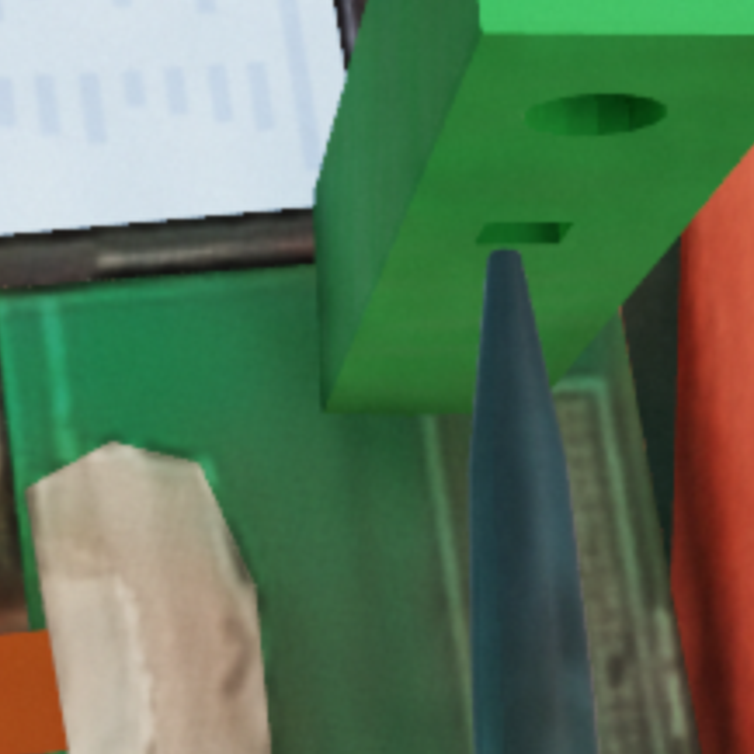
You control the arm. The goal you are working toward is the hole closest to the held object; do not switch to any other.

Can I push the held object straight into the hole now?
No. Swing the held object's back end 6° away from the camera, pivoting on its leading end. Move the held object 5.5 mm right and 2.9 mm toward the camera. Then guide it straight in.
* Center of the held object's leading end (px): (503, 251)
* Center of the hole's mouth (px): (594, 115)
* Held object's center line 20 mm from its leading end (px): (526, 599)
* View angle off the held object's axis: 70°
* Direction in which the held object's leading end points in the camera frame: [-0.08, -0.94, 0.33]
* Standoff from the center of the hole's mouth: 6.9 mm
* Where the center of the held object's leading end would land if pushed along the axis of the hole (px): (498, 134)
